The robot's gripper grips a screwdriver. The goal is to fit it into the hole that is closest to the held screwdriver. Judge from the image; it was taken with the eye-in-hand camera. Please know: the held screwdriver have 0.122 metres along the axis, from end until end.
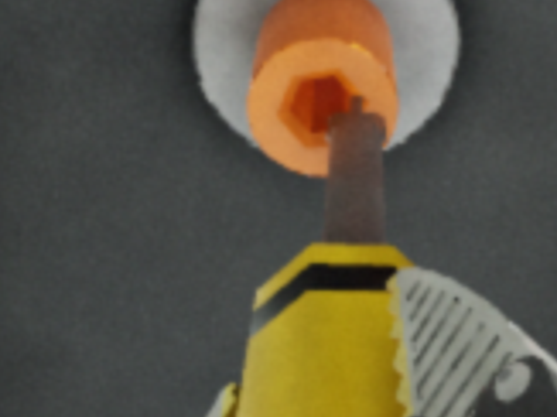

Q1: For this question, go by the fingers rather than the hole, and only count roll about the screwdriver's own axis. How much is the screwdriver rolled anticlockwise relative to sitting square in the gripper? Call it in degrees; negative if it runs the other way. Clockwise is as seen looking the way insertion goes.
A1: 0
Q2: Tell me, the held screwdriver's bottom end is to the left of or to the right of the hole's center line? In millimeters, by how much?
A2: Right, 6 mm
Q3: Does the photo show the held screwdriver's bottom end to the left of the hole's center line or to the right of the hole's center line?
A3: Right
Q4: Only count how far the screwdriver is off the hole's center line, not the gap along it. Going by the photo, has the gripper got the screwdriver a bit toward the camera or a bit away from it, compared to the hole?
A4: A bit toward the camera, 2 mm.
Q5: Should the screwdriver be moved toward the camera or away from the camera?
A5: away from the camera
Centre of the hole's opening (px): (322, 109)
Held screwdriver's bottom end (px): (356, 116)
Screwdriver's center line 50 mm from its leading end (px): (353, 263)
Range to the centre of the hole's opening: 21.8 cm
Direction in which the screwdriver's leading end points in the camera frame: [0.08, -0.39, 0.92]
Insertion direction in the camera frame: [0.06, -0.39, 0.92]
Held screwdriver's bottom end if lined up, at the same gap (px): (321, 124)
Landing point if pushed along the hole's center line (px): (356, 101)
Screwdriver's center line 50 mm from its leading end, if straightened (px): (360, 264)
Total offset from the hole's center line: 6 mm
